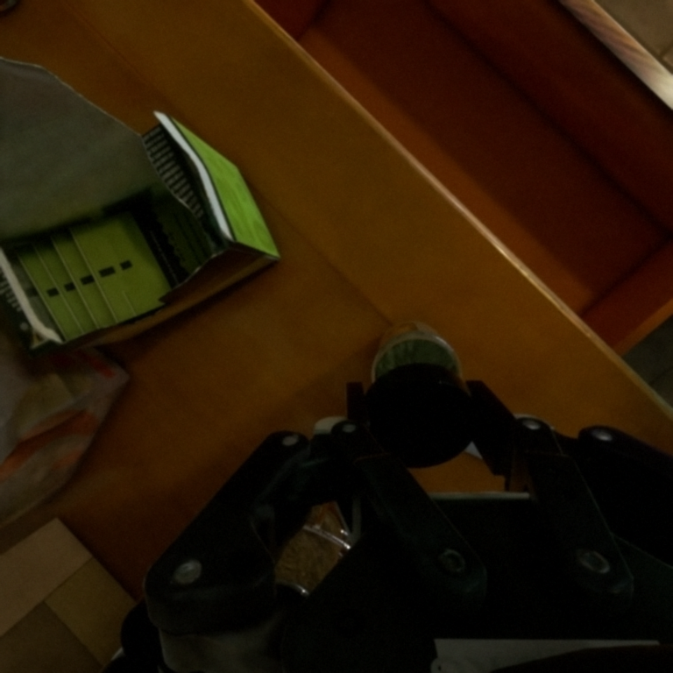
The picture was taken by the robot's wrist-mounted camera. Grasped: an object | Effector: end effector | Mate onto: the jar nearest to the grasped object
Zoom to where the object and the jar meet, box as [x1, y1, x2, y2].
[260, 310, 480, 530]
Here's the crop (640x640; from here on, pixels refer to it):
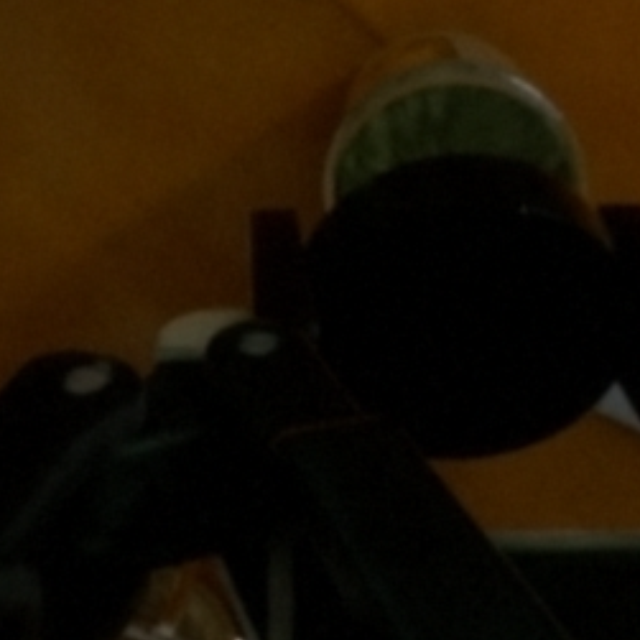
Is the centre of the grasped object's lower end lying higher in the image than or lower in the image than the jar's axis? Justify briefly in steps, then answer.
Leading end at [452, 285], jar at [455, 195]
Gap along the axis ≈ 22.2 mm
Pushed straight on, it lands at [446, 245]
Its miss has a component of 50.0 px down in the image
Scale that way ≈ 6.03 px/mm
Offset = 50.0 / 6.03 = 8.3 mm
So: lower
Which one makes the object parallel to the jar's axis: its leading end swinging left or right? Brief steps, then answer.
Leading end at [452, 285]
10 mm back along its center line: [464, 332]
If it were straight, that would be at [455, 306]
The difference has a component of 10.1 px right
At about 7.54 px/mm, that's 10.1 / 7.54 = 1.3 mm
Its back end leans asin(1.3 / 10) = 7° that way, so its leading end points left
So: right
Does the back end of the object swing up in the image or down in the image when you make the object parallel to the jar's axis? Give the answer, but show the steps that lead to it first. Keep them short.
Leading end at [452, 285]
10 mm back along its center line: [464, 332]
If it were straight, that would be at [455, 306]
The difference has a component of 27.0 px down in the image
At about 7.16 px/mm, that's 27.0 / 7.16 = 3.8 mm
Its back end leans asin(3.8 / 10) = 22° that way, so its leading end points up in the image
So: up
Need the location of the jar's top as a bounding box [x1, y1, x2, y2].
[339, 81, 574, 307]
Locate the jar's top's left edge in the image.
[339, 191]
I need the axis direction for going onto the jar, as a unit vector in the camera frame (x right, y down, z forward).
[0.15, -0.11, 0.98]
